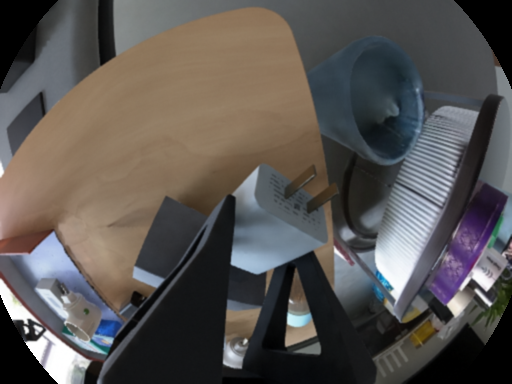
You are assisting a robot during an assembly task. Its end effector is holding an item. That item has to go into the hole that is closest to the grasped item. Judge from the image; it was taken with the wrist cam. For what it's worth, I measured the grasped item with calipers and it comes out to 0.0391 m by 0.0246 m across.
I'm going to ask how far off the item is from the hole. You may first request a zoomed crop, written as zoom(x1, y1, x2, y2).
zoom(160, 160, 360, 360)
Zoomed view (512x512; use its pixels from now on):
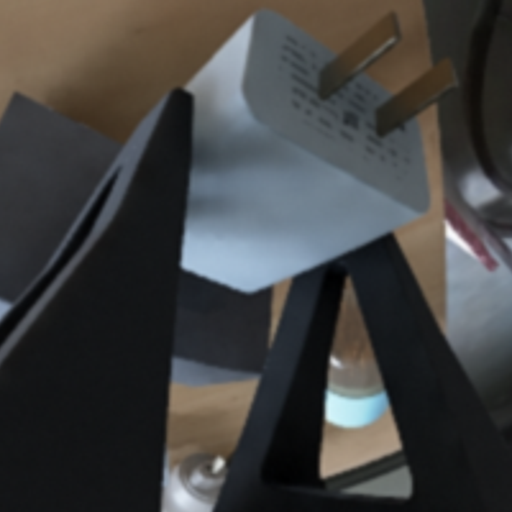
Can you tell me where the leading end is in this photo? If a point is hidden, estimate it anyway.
[193, 220]
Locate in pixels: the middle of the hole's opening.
[162, 251]
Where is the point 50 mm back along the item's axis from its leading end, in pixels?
[359, 104]
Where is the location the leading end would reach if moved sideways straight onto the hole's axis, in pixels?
[197, 229]
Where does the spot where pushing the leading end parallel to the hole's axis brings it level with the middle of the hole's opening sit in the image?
[158, 243]
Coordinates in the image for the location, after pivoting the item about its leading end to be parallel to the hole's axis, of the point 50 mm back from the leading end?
[358, 105]
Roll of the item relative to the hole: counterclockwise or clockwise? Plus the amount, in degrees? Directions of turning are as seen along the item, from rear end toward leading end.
clockwise, 3 deg
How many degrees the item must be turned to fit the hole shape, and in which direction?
3° counterclockwise
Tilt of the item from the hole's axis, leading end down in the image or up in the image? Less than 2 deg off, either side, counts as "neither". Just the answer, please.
neither
